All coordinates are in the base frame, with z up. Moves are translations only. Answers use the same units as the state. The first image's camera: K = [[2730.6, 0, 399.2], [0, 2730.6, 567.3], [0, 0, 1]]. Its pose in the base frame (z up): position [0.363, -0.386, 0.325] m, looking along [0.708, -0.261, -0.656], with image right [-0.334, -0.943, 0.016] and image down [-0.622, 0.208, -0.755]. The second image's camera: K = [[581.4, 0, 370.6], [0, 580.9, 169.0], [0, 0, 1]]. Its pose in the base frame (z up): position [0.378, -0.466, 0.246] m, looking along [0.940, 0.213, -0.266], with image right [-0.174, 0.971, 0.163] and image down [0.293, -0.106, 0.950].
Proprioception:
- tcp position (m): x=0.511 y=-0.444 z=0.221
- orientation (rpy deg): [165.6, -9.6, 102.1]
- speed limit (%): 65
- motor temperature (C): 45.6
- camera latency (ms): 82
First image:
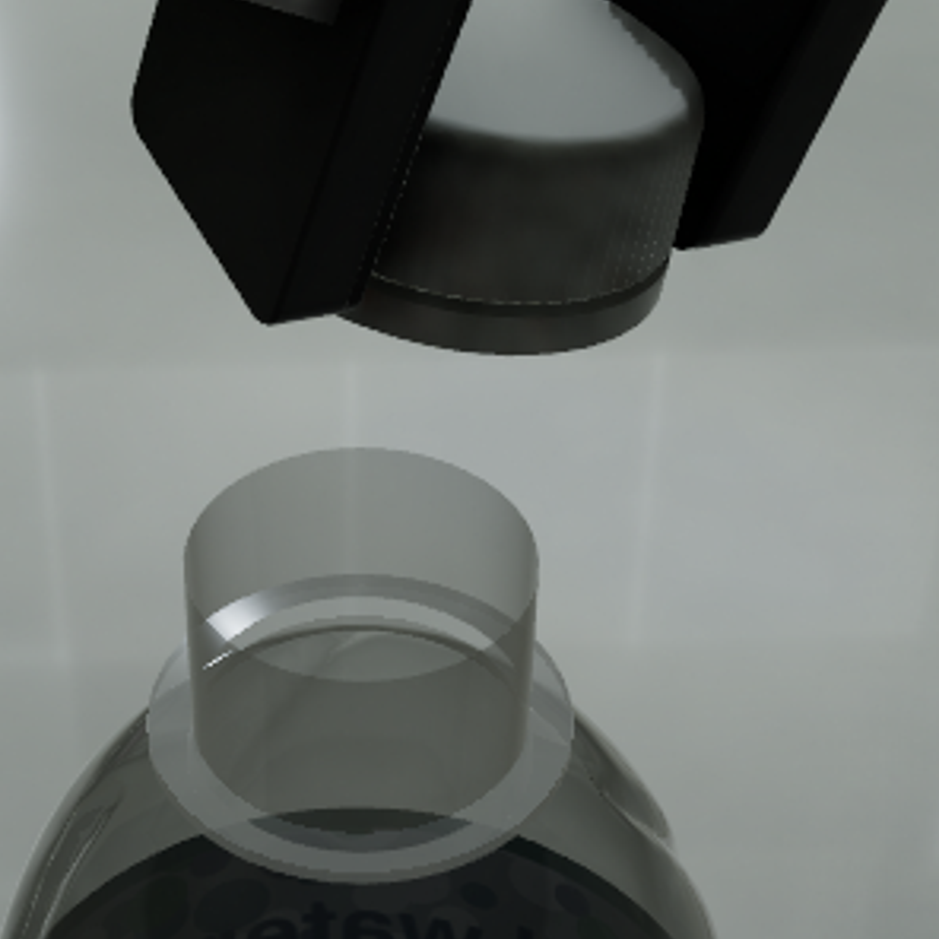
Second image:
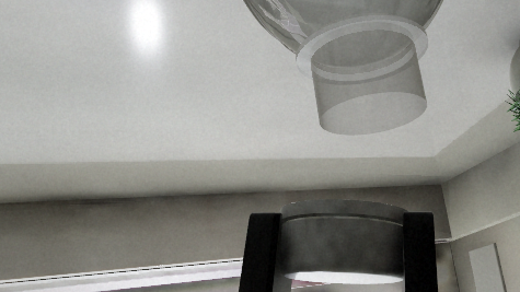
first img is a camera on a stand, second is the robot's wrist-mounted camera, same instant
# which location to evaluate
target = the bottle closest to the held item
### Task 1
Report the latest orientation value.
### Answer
[165.6, -9.6, 102.1]

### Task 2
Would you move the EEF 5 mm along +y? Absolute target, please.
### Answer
x=0.511 y=-0.439 z=0.221

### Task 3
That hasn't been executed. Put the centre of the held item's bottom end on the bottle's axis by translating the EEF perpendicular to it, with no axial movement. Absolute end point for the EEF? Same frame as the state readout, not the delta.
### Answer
x=0.504 y=-0.435 z=0.221
